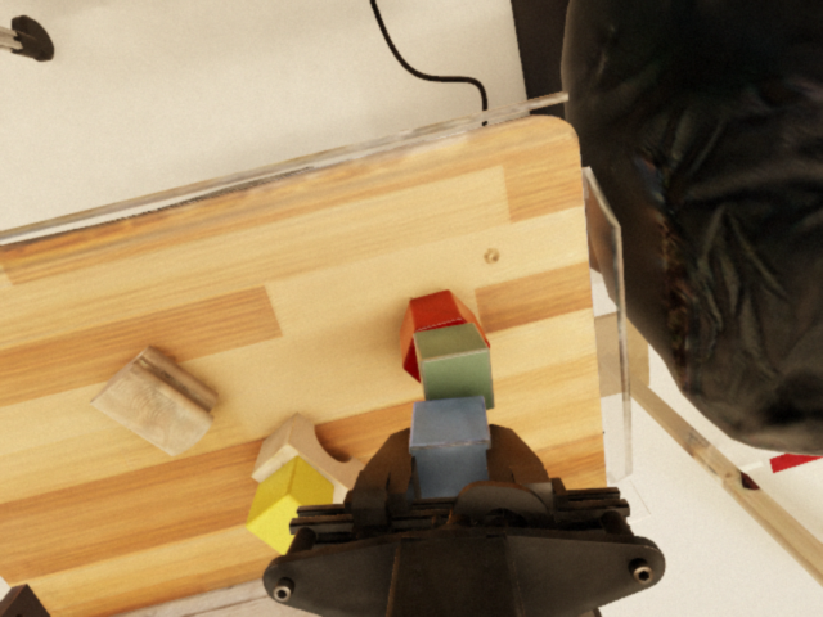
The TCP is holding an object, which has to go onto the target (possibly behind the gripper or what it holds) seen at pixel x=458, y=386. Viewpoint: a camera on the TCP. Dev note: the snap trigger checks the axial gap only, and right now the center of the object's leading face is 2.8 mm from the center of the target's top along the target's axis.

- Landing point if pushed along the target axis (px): [449, 422]
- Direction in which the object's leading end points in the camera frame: [0.00, -0.36, 0.93]
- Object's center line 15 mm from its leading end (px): [454, 450]
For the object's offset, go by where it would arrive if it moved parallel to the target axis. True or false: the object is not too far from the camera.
False
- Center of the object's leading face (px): [450, 426]
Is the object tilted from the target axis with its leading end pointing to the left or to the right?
Right
